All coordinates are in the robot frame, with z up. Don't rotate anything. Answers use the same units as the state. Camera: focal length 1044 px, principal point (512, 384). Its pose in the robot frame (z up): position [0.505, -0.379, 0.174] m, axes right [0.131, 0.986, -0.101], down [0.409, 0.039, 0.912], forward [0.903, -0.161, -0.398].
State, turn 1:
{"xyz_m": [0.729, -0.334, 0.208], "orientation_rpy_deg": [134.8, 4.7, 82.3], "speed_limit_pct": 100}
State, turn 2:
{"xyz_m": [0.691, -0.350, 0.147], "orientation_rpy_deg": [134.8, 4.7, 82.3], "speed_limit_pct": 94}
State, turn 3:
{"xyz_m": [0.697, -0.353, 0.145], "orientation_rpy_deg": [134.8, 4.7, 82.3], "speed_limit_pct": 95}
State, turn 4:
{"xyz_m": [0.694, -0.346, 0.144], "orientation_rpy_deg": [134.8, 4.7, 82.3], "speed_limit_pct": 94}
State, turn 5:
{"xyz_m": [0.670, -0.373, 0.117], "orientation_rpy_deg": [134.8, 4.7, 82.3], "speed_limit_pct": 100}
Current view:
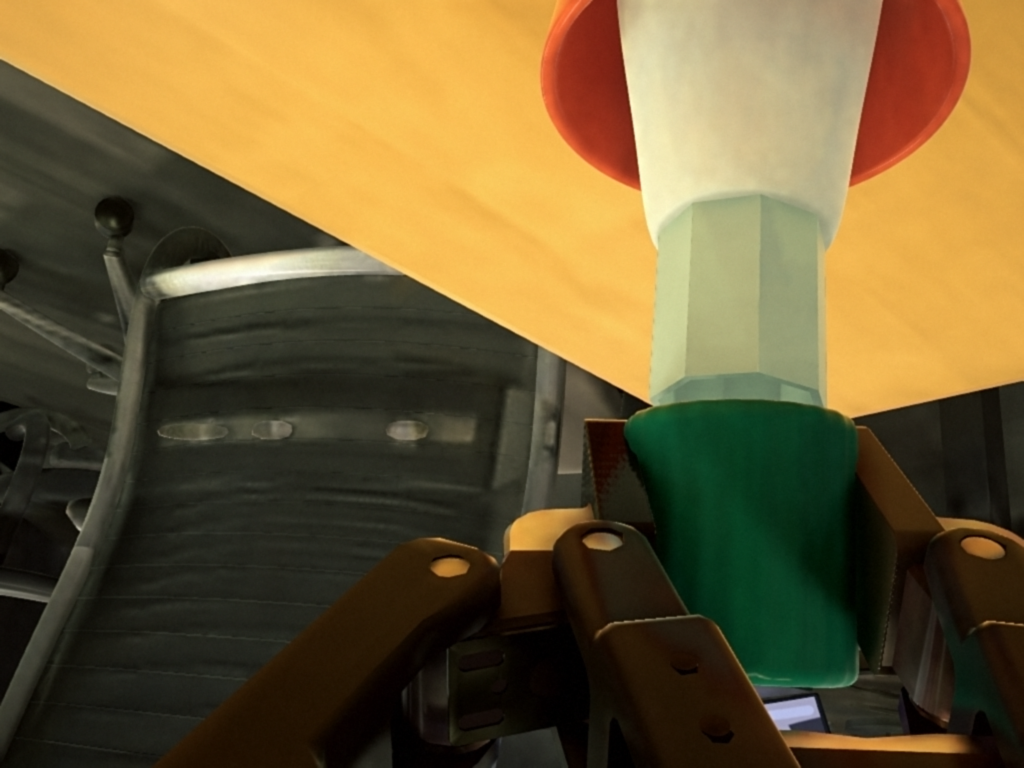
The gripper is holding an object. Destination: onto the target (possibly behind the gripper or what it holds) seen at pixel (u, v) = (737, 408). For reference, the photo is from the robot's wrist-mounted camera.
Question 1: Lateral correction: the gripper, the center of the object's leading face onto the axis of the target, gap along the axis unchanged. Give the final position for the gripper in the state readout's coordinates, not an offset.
[0.681, -0.373, 0.117]
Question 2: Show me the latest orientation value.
[134.8, 4.7, 82.3]
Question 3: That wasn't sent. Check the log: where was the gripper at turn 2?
[0.691, -0.350, 0.147]
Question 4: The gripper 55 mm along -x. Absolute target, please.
[0.615, -0.373, 0.117]
